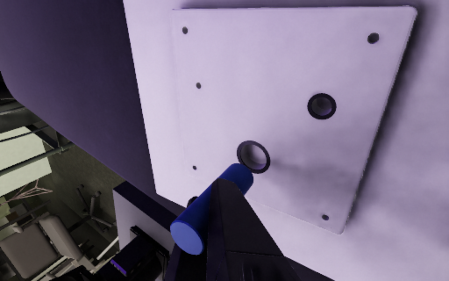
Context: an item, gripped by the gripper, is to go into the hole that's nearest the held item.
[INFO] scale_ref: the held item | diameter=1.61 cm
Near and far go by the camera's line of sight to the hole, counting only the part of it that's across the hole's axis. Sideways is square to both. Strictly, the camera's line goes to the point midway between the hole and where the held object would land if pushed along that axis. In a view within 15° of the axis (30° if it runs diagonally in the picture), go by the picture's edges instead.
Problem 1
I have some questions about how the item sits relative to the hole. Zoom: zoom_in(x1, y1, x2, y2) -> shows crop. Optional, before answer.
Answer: zoom_in(120, 90, 290, 260)
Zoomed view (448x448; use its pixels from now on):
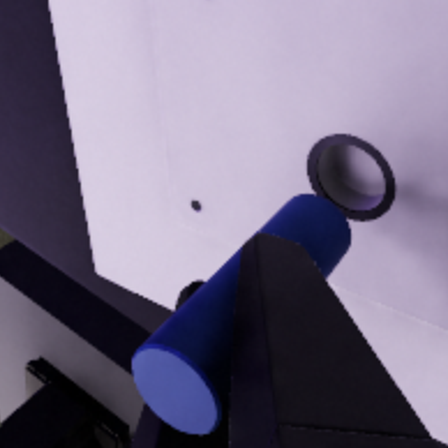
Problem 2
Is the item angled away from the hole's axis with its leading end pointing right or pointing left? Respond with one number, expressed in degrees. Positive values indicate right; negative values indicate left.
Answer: -1
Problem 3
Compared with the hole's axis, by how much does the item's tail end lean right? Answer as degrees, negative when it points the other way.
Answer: 1
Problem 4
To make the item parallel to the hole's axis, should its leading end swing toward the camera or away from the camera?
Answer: toward
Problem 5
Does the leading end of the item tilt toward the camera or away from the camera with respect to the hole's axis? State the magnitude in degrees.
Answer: away, 4°
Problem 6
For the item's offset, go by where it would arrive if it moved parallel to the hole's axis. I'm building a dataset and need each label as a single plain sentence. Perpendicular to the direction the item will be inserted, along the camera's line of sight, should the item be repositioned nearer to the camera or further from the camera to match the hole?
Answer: It should be repositioned nearer to the camera.
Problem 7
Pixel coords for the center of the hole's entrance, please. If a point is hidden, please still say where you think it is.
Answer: [349, 178]
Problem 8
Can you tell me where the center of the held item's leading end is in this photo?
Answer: [316, 227]
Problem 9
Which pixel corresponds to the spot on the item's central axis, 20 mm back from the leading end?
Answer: [269, 280]
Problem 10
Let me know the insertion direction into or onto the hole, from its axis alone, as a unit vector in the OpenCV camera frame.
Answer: [0.52, -0.40, 0.75]
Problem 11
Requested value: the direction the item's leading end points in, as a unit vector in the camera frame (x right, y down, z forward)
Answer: [0.48, -0.37, 0.80]
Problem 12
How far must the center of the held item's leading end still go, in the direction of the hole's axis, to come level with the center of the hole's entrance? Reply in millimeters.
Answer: 15 mm
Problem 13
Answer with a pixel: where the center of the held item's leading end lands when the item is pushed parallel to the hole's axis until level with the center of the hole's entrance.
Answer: [348, 192]
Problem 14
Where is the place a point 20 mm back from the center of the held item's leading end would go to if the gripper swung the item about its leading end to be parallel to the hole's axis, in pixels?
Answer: [265, 283]
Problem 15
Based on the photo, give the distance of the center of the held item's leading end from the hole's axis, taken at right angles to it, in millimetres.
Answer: 4 mm
